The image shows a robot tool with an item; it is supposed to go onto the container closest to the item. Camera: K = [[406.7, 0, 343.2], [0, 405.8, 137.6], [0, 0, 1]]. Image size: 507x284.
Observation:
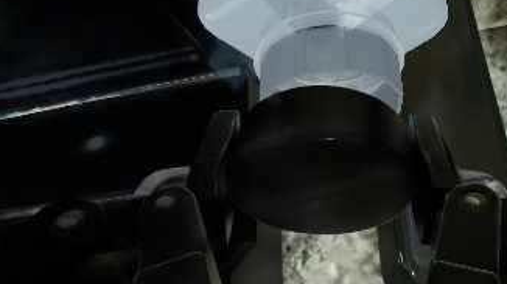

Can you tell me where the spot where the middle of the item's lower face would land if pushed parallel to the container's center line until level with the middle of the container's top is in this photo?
(322, 105)
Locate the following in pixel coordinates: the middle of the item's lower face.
(324, 145)
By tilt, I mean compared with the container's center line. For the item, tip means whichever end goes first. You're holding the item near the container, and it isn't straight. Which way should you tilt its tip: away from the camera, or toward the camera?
toward
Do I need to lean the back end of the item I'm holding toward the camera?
No.
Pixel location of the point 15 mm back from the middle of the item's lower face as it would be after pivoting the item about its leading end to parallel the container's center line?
(327, 189)
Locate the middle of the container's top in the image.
(332, 109)
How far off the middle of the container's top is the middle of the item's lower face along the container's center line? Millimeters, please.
15 mm
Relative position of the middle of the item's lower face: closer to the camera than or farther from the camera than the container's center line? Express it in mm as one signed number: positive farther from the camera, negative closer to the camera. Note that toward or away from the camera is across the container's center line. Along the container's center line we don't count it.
-3
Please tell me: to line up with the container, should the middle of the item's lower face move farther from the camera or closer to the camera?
farther
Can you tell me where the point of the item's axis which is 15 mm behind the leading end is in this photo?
(324, 184)
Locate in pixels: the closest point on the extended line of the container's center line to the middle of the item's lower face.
(335, 148)
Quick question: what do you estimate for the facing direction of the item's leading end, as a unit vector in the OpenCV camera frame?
[-0.01, -0.79, 0.62]
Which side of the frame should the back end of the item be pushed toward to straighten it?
Right
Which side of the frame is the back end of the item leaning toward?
Left
